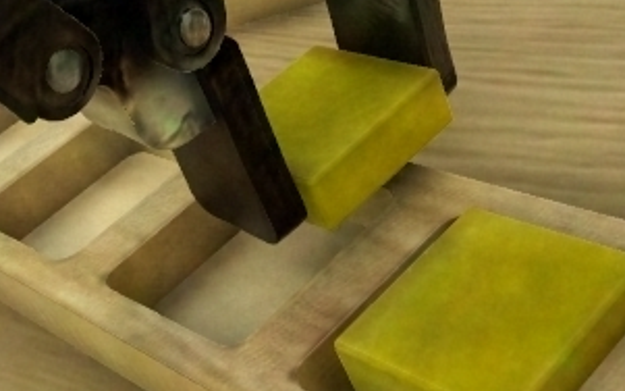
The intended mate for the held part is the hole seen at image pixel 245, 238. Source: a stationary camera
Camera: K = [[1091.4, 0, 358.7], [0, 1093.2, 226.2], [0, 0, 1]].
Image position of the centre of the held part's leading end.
(333, 156)

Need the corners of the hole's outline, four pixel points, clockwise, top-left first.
(97, 281), (257, 147), (402, 192), (231, 352)

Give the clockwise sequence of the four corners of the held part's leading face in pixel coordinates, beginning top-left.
(215, 190), (335, 90), (457, 120), (332, 235)

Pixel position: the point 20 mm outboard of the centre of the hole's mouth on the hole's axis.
(197, 143)

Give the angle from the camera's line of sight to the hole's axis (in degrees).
57°

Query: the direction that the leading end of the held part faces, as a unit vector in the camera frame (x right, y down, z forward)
[0.32, 0.75, 0.58]

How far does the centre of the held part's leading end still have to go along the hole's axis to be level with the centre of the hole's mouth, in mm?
2.9 mm

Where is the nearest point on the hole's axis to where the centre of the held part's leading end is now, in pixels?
(239, 224)

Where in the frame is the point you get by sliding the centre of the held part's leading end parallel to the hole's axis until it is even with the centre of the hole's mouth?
(339, 169)

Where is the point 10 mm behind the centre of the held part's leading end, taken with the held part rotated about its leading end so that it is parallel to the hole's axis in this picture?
(314, 109)

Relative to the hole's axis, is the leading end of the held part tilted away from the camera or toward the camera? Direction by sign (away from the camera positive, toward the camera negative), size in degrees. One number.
0

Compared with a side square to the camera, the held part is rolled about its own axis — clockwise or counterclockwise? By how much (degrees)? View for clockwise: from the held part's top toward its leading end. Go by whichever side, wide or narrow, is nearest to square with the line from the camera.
counterclockwise, 32°

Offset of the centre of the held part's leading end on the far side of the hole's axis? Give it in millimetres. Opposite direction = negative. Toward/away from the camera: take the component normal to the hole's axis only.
7.2

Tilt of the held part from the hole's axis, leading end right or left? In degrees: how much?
0°

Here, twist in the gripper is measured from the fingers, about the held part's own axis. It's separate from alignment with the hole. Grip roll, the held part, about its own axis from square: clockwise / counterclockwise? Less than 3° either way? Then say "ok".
ok
